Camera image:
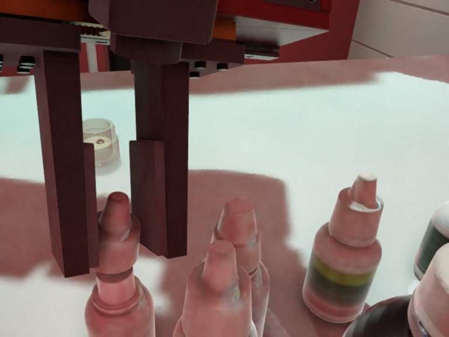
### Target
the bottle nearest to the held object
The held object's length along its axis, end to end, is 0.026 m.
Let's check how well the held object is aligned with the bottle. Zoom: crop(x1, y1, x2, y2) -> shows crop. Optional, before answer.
crop(40, 190, 170, 320)
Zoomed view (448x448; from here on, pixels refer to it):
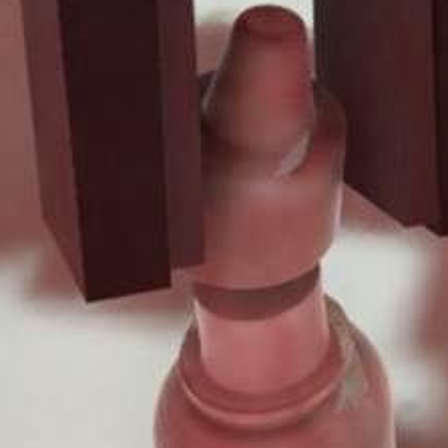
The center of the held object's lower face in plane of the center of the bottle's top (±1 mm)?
No
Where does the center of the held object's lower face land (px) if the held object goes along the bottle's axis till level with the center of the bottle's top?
[249, 260]
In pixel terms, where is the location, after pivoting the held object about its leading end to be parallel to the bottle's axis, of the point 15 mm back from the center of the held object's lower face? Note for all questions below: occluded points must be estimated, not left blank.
[228, 106]
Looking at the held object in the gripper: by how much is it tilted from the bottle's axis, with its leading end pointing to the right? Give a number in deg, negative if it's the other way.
-11
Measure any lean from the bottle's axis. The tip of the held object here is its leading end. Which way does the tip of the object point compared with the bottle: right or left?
Left
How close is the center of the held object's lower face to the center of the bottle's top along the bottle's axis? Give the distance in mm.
5.5 mm
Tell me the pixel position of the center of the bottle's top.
[257, 273]
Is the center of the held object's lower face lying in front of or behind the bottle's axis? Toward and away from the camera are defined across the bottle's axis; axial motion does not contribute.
Behind
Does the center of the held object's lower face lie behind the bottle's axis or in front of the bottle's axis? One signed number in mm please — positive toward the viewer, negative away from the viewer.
-2.2
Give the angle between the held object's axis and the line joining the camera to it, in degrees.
45
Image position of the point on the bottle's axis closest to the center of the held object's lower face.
[252, 234]
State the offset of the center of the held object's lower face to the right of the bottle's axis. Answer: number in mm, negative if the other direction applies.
-0.6
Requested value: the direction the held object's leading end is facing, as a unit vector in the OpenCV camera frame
[-0.24, 0.83, 0.51]
